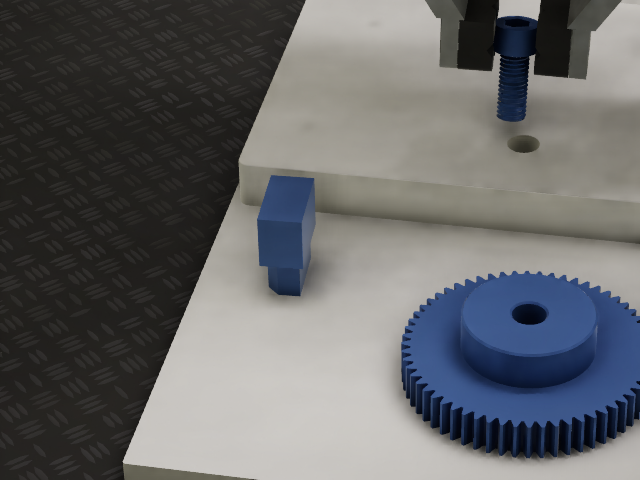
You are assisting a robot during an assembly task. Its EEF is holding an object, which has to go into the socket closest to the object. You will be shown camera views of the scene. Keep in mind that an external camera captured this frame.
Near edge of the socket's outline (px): (523, 152)

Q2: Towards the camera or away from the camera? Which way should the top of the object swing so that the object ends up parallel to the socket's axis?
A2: Towards

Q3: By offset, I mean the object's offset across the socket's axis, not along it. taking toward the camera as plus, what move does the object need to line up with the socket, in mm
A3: +7.3 mm

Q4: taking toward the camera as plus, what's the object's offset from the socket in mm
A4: -7.3 mm

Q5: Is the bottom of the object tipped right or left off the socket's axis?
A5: Left

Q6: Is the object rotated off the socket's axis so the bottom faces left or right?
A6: Left
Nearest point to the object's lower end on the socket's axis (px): (523, 131)
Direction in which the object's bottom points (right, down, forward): [-0.03, 0.91, 0.42]
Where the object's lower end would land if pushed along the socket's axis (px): (510, 128)

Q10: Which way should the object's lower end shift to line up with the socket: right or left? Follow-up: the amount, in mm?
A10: Right, 3.6 mm

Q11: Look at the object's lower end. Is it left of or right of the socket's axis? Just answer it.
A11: Left
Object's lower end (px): (511, 117)
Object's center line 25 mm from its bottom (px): (516, 32)
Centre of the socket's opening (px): (523, 143)
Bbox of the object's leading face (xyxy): [496, 111, 525, 122]
